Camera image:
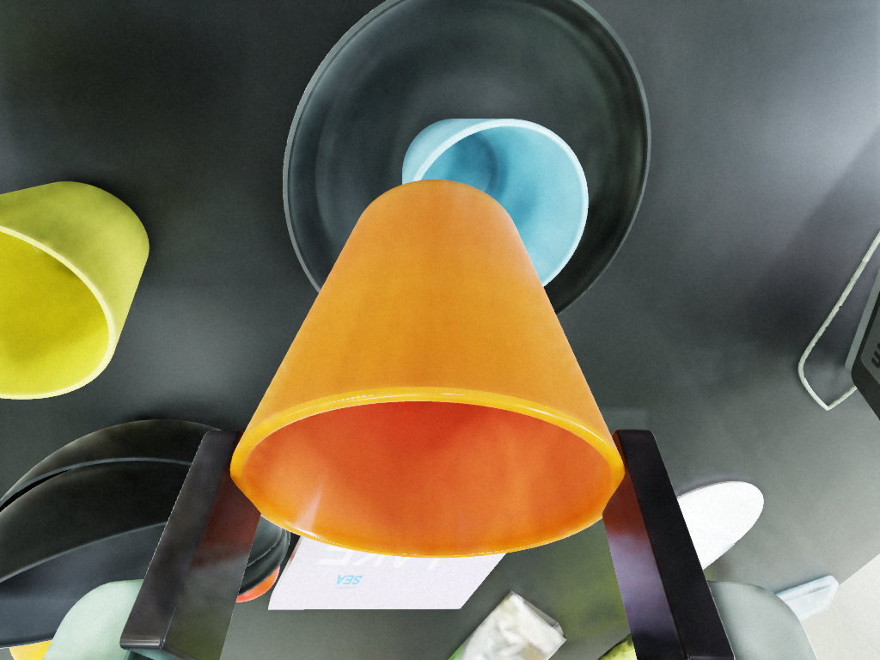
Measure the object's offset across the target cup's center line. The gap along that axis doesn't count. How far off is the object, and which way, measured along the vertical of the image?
3.7 mm toward the top
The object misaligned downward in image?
No
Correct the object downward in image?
Yes
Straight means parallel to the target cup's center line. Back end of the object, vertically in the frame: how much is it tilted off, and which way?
13°, down
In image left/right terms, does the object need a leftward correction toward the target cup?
No
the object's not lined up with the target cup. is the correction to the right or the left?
to the right
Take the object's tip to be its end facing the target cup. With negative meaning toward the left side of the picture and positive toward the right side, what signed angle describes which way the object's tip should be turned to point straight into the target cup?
-12°
